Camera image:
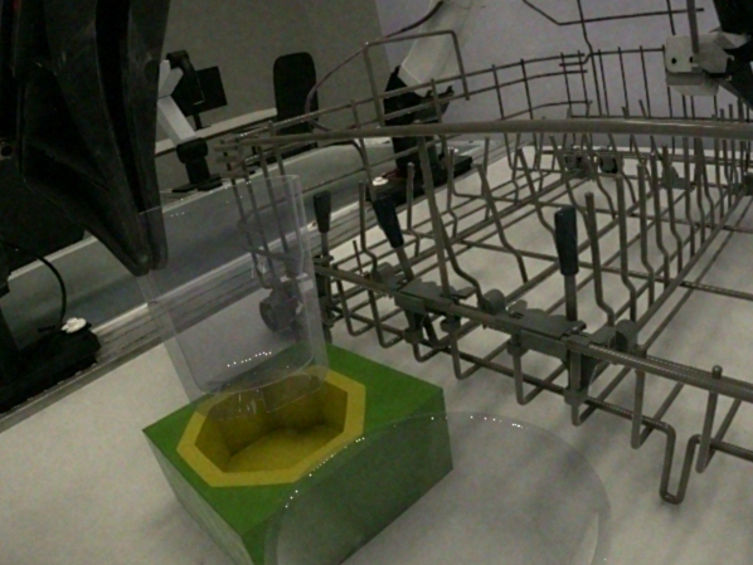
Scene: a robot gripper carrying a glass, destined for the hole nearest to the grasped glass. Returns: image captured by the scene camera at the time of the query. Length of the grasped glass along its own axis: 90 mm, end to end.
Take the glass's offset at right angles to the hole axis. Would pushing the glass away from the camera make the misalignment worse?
Yes
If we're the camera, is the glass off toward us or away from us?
away from us
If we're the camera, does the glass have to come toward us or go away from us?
toward us
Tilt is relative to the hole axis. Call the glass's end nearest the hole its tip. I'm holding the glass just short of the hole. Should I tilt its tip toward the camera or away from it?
Away from the camera.
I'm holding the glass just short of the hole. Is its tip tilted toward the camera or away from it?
Toward the camera.
